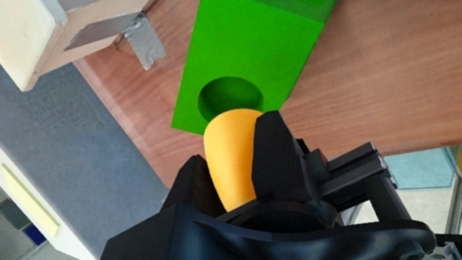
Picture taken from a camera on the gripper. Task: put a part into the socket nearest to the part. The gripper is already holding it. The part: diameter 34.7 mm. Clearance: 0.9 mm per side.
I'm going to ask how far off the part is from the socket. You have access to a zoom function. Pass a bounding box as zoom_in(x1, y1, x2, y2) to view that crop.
zoom_in(100, 20, 310, 230)
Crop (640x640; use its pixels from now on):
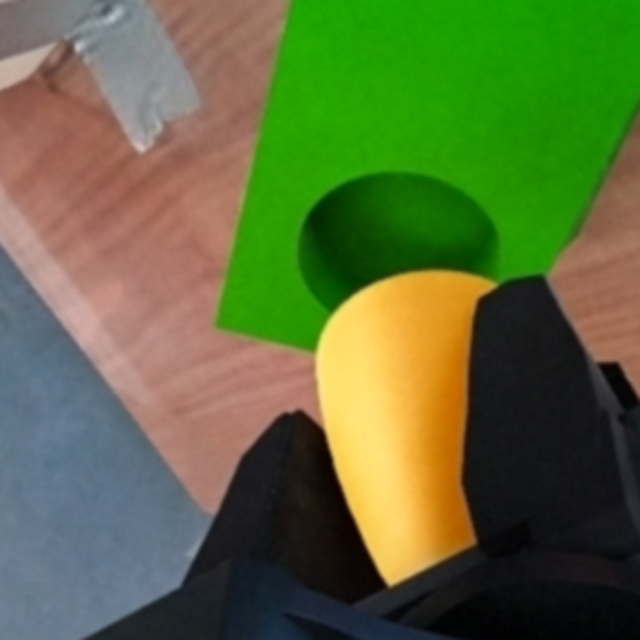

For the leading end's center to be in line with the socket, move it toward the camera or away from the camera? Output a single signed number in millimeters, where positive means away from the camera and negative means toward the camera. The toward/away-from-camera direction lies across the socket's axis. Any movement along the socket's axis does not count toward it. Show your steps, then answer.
Leading end at (429, 355), socket at (399, 259)
Gap along the axis ≈ 27.6 mm
Pushed straight in, it lands at (432, 248)
Its miss has a component of 12.4 px toward the camera
Scale that way ≈ 4.56 px/mm
Offset = 12.4 / 4.56 = 2.7 mm
So: 2.7

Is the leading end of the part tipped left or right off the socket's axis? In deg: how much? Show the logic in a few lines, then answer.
Leading end at (429, 355)
30 mm back along its center line: (448, 512)
If it were straight, that would be at (425, 511)
The difference has a component of 23.0 px right
At about 7.68 px/mm, that's 23.0 / 7.68 = 3.0 mm
Its rear end leans asin(3.0 / 30) = 6° that way, so its leading end points left
So: Left, 6 deg

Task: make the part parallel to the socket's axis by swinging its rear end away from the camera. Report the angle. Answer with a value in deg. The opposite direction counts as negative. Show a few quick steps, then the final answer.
If it were straight, the part would be seen about 43° from end-on
It's seen about 44° from end-on
Its rear end leans 44 - 43 = 1° away from the camera, so its leading end points toward the camera
So: -1
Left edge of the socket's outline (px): (297, 254)
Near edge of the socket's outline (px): (402, 171)
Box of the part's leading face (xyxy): [317, 267, 541, 431]
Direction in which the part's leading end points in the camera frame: [-0.06, -0.67, 0.74]
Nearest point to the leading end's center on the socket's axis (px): (391, 366)
